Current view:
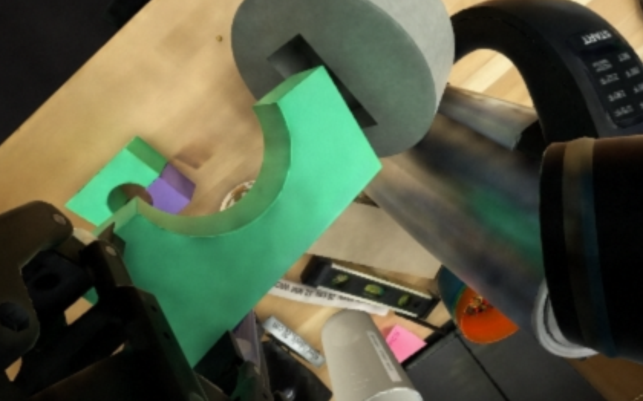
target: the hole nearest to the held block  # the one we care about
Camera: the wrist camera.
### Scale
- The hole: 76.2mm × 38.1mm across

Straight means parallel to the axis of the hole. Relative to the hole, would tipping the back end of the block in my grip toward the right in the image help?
Yes
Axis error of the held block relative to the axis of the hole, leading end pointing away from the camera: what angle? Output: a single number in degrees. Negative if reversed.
-6
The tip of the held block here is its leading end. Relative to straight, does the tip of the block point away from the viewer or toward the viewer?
toward
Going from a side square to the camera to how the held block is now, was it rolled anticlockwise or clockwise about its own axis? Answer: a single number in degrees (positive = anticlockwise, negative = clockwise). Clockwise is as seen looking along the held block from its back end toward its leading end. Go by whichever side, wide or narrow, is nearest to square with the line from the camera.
-22
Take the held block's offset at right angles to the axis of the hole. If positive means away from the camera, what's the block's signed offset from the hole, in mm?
+3 mm
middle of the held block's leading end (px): (337, 120)
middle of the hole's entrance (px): (322, 91)
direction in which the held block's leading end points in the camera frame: [0.69, -0.64, 0.34]
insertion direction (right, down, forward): [0.46, -0.77, 0.44]
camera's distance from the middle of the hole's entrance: 19.9 cm
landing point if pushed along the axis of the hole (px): (344, 107)
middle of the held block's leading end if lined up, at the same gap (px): (314, 103)
